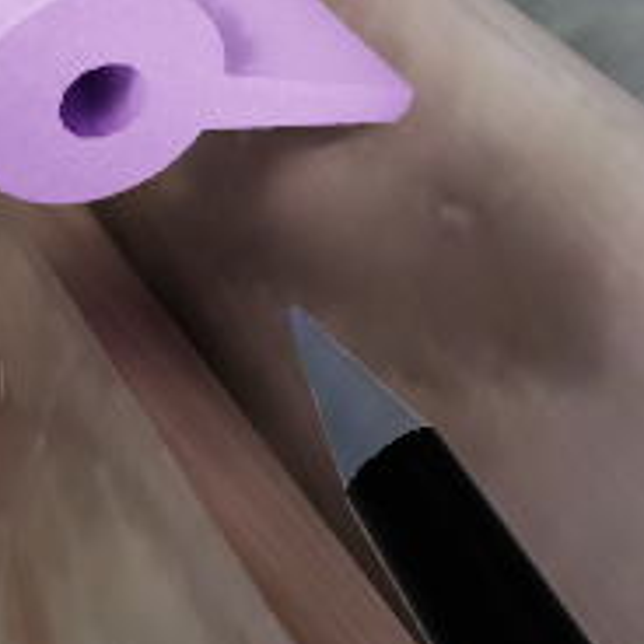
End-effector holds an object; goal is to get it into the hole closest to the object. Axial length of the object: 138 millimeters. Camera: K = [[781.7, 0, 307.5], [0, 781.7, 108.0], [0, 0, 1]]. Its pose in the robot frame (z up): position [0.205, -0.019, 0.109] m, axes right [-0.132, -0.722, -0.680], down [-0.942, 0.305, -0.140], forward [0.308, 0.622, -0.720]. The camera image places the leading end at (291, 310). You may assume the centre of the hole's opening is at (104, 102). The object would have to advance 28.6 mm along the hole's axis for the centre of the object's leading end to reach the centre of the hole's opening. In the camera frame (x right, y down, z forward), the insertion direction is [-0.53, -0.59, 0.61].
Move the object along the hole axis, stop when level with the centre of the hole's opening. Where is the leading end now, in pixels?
(144, 96)

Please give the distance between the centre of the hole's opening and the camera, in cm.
7.8 cm

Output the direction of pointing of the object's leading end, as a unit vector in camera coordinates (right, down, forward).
[-0.49, -0.56, 0.66]

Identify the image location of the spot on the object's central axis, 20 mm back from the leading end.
(449, 552)

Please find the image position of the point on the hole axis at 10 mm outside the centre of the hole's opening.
(146, 167)

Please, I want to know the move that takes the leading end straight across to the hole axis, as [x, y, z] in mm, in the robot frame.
[-0.8, 1.2, 3.8]

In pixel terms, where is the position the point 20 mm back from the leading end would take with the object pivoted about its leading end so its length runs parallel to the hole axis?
(457, 552)

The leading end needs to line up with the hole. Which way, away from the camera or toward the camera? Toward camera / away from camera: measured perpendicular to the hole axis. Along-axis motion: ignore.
Toward

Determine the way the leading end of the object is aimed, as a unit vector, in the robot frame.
[0.80, 0.60, -0.06]

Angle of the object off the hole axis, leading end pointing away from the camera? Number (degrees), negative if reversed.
4

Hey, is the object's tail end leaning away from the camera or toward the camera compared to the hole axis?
Toward

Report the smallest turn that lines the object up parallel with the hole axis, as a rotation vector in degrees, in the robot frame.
[2, -3, -1]
